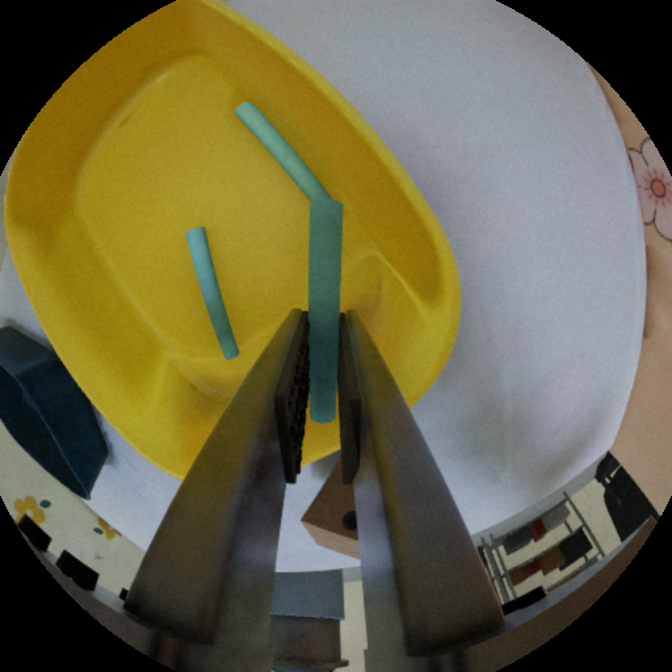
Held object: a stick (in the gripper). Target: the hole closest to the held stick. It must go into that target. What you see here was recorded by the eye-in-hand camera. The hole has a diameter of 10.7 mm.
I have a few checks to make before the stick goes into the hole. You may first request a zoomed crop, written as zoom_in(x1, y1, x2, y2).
zoom_in(140, 280, 460, 600)
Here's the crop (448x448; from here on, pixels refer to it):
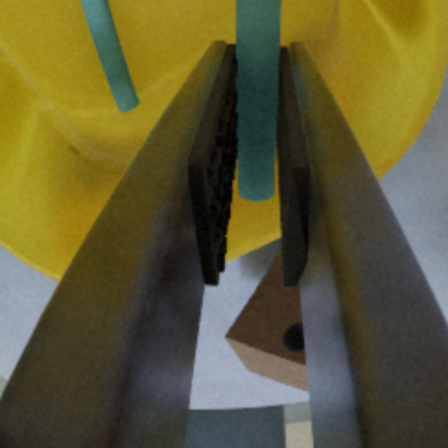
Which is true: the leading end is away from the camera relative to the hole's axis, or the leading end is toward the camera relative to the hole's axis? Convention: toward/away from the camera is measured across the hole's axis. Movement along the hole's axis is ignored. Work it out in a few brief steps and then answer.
Leading end at (256, 193), hole at (300, 337)
Gap along the axis ≈ 72.3 mm
Pushed straight in, it lands at (299, 327)
Its miss has a component of 10.0 px away from the camera
Scale that way ≈ 2.14 px/mm
Offset = 10.0 / 2.14 = 4.7 mm
Answer: Away
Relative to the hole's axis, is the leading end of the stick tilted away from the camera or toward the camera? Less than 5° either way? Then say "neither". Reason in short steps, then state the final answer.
If it were straight, the stick would be seen about 52° from end-on
It's seen about 61° from end-on
Its rear end leans 61 - 52 = 9° away from the camera, so its leading end points toward the camera
Answer: Toward
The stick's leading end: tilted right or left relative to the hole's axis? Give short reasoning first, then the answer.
Leading end at (256, 193)
30 mm back along its center line: (257, 77)
If it were straight, that would be at (226, 87)
The difference has a component of 33.8 px right
At about 4.46 px/mm, that's 33.8 / 4.46 = 7.6 mm
Its rear end leans asin(7.6 / 30) = 15° that way, so its leading end points left
Answer: Left
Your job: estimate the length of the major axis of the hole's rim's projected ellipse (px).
29
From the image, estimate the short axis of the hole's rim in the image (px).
23
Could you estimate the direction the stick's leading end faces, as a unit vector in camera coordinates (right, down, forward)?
[-0.02, 0.98, 0.18]
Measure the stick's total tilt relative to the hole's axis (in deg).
17
